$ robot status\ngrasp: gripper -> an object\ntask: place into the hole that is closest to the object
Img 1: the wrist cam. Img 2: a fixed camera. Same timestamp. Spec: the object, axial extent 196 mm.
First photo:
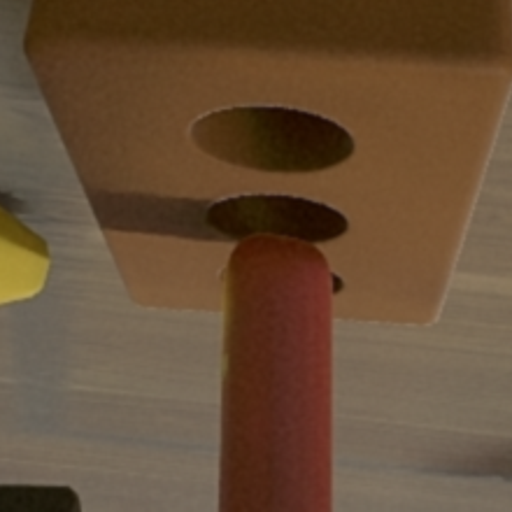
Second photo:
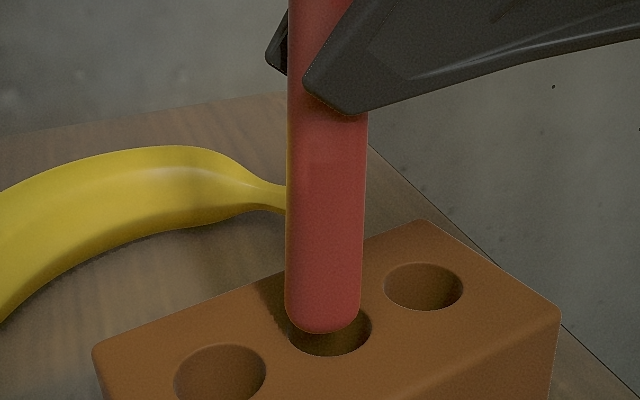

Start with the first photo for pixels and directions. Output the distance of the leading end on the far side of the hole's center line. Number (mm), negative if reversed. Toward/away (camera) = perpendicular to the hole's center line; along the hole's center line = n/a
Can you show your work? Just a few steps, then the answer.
The first photo: leading end at (278, 241), hole at (276, 220)
The second photo: leading end at (321, 323), hole at (328, 326)
Let g be the gap along the axis, d the offset away from the first photo's camera, and s the offset to the right in the first photo
s ≈ 0.5 mm
In the first photo it looks 2.9 mm out along the axis: 0.94 g + 0.34 d = 2.9
In the second photo it looks -1.6 mm across the axis (right is positive): -0.89 d + 0.46 s = -1.6
Solving: g = 2.3 mm, d = 2.1 mm
Answer: 2.1
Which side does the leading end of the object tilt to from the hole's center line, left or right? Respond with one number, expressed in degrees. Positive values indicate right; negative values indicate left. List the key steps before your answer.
Leading end at (278, 241)
30 mm back along its center line: (257, 464)
If it were straight, that would be at (262, 467)
The difference has a component of 4.9 px left
At about 7.82 px/mm, that's 4.9 / 7.82 = 0.6 mm
Its tail end leans asin(0.6 / 30) = 1° that way, so its leading end points right
Answer: 1
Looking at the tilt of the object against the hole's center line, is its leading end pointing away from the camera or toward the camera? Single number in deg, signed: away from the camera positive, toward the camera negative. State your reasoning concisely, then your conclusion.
Leading end at (278, 241)
30 mm back along its center line: (257, 464)
If it were straight, that would be at (262, 467)
The difference has a component of 2.5 px toward the camera
At about 1.42 px/mm, that's 2.5 / 1.42 = 1.8 mm
Its tail end leans asin(1.8 / 30) = 3° that way, so its leading end points away from the camera
Answer: 3
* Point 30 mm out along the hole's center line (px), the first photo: (260, 445)
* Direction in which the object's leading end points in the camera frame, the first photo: [0.09, -0.80, 0.59]
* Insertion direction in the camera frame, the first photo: [0.07, -0.84, 0.54]
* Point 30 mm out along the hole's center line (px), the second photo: (323, 217)
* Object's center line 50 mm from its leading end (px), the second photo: (321, 118)
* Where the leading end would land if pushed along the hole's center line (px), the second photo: (321, 330)
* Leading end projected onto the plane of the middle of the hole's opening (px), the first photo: (279, 226)
